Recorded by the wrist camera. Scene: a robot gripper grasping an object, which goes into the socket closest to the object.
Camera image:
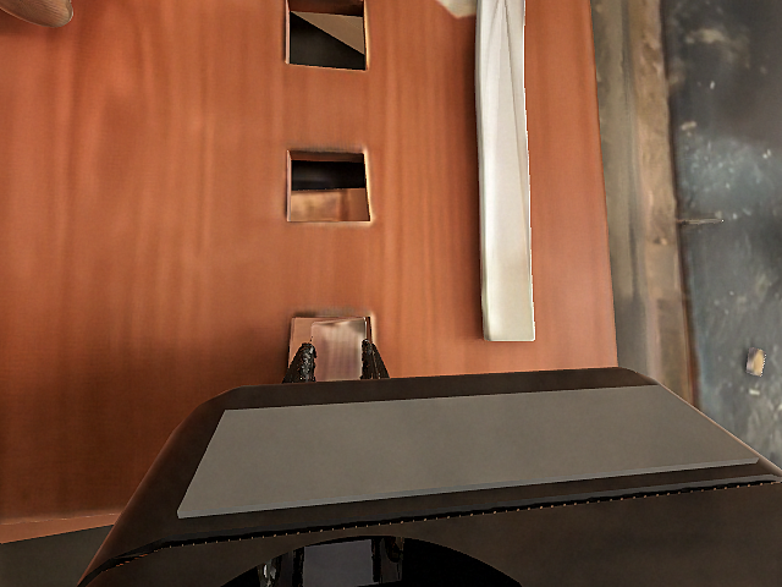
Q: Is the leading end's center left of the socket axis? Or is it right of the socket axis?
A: right
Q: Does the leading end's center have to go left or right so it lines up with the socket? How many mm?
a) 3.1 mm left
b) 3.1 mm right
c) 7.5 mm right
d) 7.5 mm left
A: a
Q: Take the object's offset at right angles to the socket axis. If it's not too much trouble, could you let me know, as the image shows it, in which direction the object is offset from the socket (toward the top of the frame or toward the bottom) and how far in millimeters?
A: Toward the bottom of the frame, 1.9 mm
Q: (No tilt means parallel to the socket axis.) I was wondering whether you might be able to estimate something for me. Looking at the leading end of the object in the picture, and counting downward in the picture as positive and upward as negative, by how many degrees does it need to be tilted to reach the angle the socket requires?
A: +10.2°
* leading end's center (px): (338, 358)
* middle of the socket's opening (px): (330, 352)
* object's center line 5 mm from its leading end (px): (338, 362)
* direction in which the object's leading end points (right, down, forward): [-0.13, -0.11, 0.99]
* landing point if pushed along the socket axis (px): (338, 357)
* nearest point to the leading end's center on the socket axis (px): (330, 353)
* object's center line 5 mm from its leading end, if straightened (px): (338, 359)
